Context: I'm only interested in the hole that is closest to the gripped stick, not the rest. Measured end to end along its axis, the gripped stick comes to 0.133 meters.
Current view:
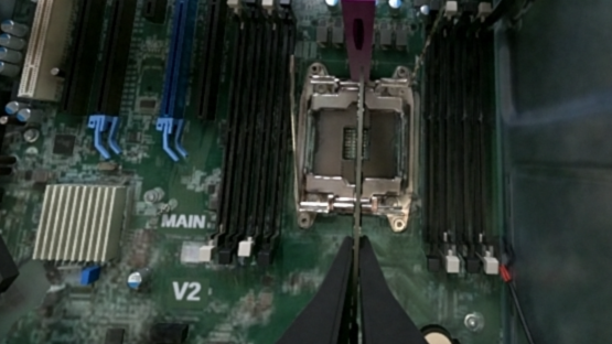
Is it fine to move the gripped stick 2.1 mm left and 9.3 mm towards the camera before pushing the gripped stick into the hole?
No. Swing the gripped stick's rear end 10° away from the camera, pivoting on its leading end. Then make that move, and guide it straight in.
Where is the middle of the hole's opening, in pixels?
[358, 36]
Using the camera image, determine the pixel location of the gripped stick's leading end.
[361, 82]
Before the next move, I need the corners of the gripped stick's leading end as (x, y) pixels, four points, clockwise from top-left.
[360, 66], [363, 66], [363, 95], [360, 95]
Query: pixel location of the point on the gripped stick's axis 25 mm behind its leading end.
[360, 140]
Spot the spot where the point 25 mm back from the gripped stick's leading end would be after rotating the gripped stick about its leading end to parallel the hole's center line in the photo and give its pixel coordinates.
[359, 142]
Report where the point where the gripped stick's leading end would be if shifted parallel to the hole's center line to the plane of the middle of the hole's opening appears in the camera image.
[363, 44]
